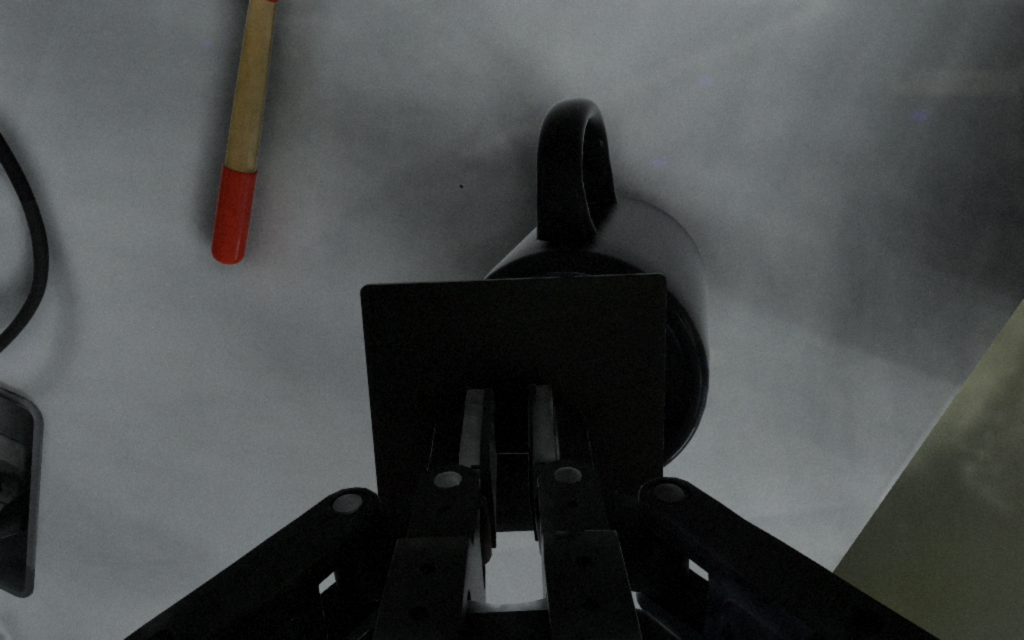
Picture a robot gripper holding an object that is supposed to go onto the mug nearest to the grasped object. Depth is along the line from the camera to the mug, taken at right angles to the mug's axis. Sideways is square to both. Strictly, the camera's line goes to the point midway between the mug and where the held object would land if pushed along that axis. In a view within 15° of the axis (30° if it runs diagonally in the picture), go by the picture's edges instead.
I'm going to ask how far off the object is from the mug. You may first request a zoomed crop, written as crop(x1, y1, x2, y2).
crop(270, 70, 840, 640)
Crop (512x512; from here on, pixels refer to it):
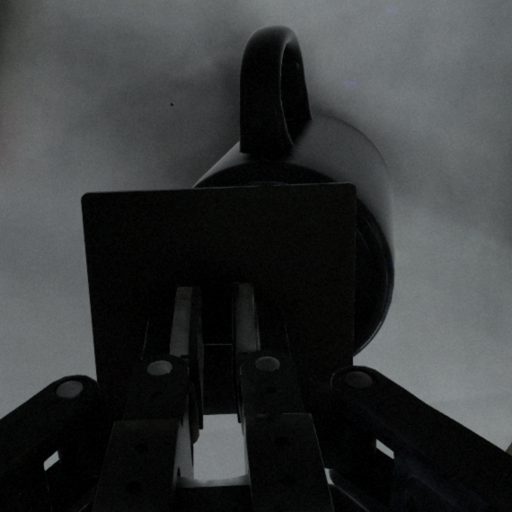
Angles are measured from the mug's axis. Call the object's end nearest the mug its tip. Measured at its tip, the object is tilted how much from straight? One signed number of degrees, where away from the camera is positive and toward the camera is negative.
+12°
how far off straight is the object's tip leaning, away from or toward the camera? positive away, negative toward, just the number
+12°
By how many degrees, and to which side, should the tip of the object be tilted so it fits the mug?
12° to the right
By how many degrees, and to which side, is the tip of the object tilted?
12° to the left
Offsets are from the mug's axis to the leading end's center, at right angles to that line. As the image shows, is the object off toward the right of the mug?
No
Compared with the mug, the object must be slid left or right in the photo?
Right
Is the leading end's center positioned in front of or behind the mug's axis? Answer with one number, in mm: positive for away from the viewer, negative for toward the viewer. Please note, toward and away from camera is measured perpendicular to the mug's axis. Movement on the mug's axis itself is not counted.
-0.6
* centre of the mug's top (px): [270, 279]
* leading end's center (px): [222, 313]
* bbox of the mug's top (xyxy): [161, 170, 388, 378]
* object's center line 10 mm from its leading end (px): [223, 327]
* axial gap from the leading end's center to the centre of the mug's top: 35.6 mm
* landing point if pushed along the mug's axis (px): [247, 266]
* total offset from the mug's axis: 9.1 mm
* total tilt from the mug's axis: 17°
